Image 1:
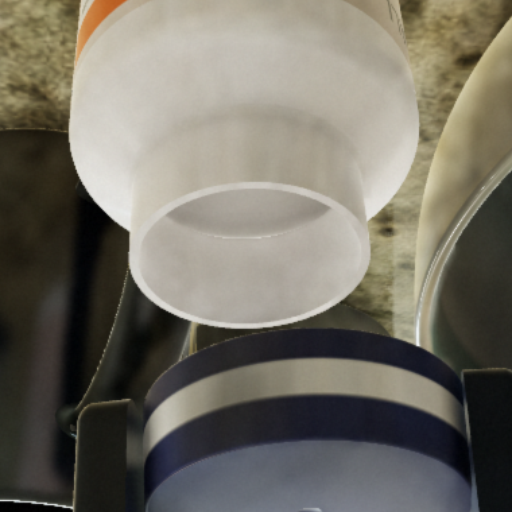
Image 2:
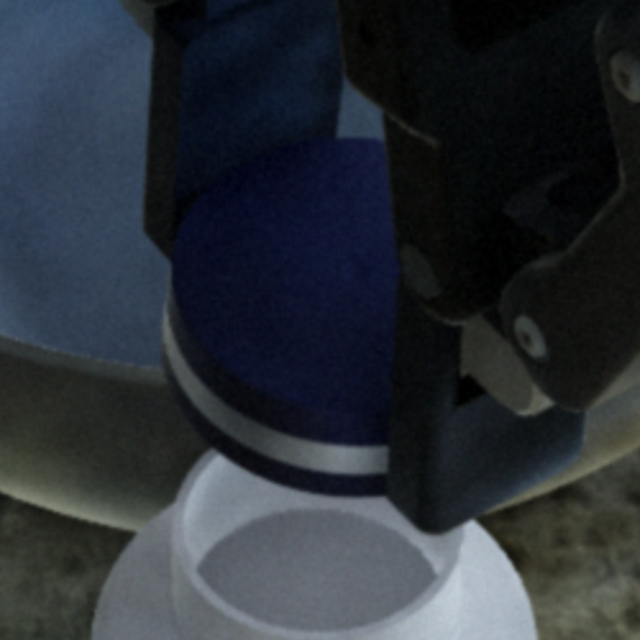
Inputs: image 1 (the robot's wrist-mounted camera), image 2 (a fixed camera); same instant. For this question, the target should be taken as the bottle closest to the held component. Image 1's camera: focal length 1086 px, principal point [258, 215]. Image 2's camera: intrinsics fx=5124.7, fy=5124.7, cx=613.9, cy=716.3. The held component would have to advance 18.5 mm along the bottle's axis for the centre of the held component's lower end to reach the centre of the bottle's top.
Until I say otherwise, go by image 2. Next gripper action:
Shift the held component 2.8 mm left and 8.7 mm closer to the camera. Then slide it straight on.
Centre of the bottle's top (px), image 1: [250, 261]
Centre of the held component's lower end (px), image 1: [303, 410]
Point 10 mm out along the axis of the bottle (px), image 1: [252, 325]
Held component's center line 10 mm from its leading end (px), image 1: [308, 485]
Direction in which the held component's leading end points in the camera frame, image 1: [-0.03, -0.79, 0.61]
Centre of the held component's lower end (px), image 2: [349, 354]
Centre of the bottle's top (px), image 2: [318, 525]
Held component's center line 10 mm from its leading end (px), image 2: [354, 292]
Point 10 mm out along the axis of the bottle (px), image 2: [319, 467]
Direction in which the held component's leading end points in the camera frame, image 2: [-0.09, 0.59, 0.80]
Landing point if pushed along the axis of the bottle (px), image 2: [345, 464]
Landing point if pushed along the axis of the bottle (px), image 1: [294, 290]
